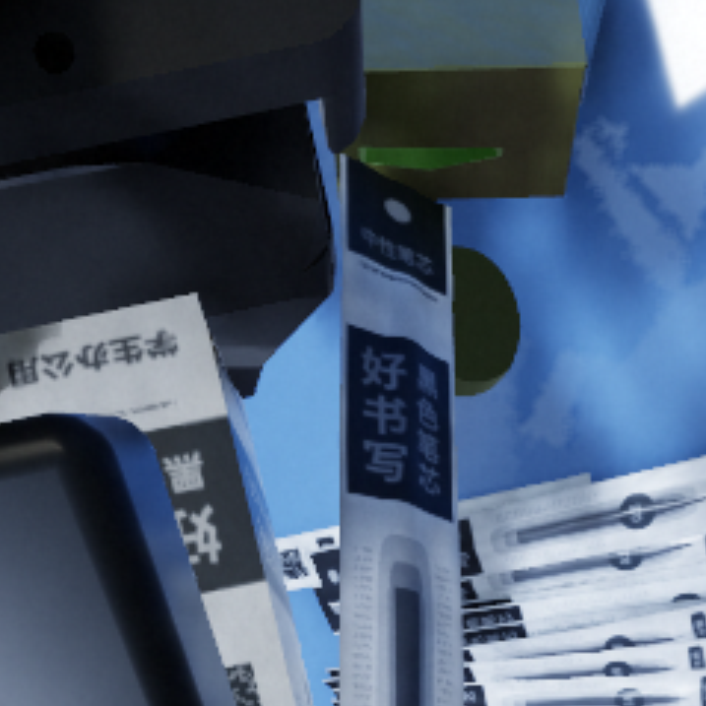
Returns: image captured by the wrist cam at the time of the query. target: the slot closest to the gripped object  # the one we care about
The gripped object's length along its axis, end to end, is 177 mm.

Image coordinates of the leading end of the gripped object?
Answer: (397, 181)
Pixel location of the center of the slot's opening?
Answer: (430, 158)
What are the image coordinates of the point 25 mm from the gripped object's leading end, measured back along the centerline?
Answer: (398, 279)
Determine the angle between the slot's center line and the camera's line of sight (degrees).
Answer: 30
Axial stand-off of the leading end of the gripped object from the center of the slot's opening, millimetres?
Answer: 7 mm
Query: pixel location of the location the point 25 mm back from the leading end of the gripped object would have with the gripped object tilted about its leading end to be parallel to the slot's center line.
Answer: (399, 266)
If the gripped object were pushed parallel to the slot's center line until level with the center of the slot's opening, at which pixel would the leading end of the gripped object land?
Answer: (396, 160)
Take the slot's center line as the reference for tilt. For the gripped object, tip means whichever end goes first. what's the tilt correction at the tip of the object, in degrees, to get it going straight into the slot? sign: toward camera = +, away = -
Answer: -6°
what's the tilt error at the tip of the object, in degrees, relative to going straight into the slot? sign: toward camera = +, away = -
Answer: +6°
